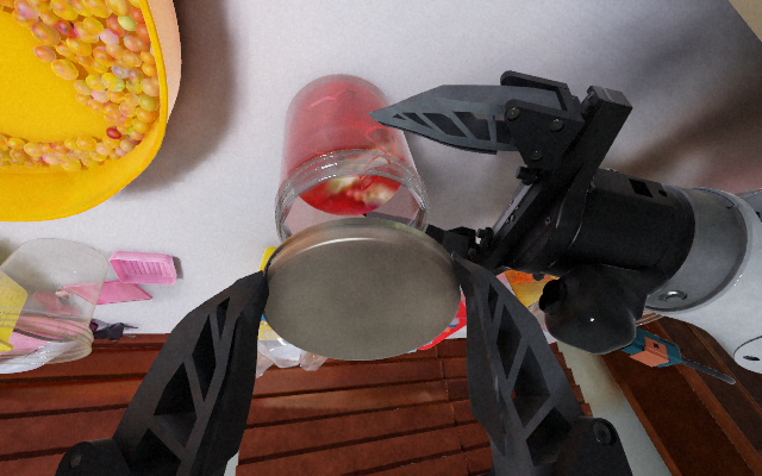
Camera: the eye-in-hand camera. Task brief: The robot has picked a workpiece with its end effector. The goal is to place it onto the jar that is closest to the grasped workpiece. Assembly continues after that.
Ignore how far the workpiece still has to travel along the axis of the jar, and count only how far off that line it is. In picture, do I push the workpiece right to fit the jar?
Yes
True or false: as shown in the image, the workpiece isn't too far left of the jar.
False
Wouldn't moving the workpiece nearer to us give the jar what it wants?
No
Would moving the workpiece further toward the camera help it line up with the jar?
No
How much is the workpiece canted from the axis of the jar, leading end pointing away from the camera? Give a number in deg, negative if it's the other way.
13
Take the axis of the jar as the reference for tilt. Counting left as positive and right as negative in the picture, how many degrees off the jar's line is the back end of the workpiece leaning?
6°
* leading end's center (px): (362, 294)
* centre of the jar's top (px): (356, 231)
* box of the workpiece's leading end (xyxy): [262, 216, 457, 344]
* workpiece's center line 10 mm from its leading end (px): (361, 312)
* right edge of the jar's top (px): (430, 222)
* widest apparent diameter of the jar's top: 155 px
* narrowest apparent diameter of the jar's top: 98 px
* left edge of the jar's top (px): (278, 241)
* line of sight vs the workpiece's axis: 51°
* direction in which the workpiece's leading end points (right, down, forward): [-0.05, -0.64, 0.77]
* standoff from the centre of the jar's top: 39.7 mm
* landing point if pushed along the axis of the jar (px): (353, 226)
